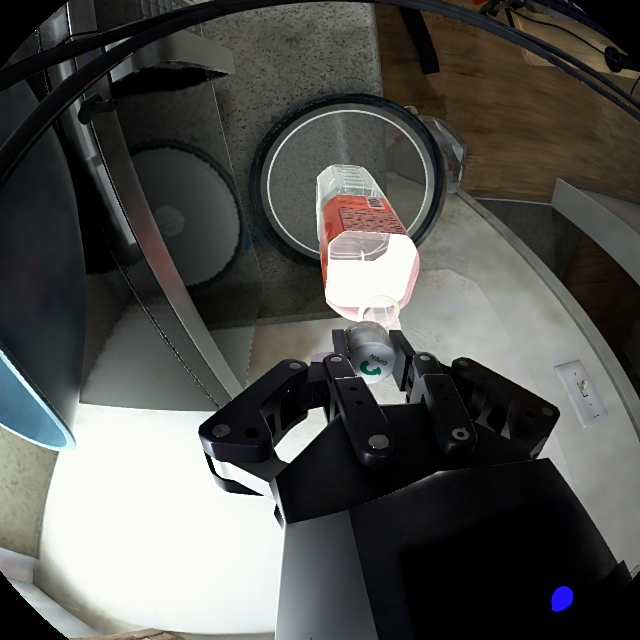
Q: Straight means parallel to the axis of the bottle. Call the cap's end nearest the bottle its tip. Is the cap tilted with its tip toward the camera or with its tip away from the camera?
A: It's tilted 16° with its tip away from the camera.

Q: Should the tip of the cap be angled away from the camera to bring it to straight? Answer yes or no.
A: no

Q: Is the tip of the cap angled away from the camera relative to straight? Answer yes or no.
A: yes

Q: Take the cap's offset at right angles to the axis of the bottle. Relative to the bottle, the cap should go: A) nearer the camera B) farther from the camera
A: B

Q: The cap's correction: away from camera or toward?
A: Away from the camera.

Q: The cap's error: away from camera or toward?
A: Toward the camera.

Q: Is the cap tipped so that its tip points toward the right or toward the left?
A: Its tip points toward the left.

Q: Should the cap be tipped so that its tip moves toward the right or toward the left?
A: Its tip should move toward the right.

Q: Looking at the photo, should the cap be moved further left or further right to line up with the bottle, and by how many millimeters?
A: Further right, 14.6 mm

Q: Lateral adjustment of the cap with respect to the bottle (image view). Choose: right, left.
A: Right
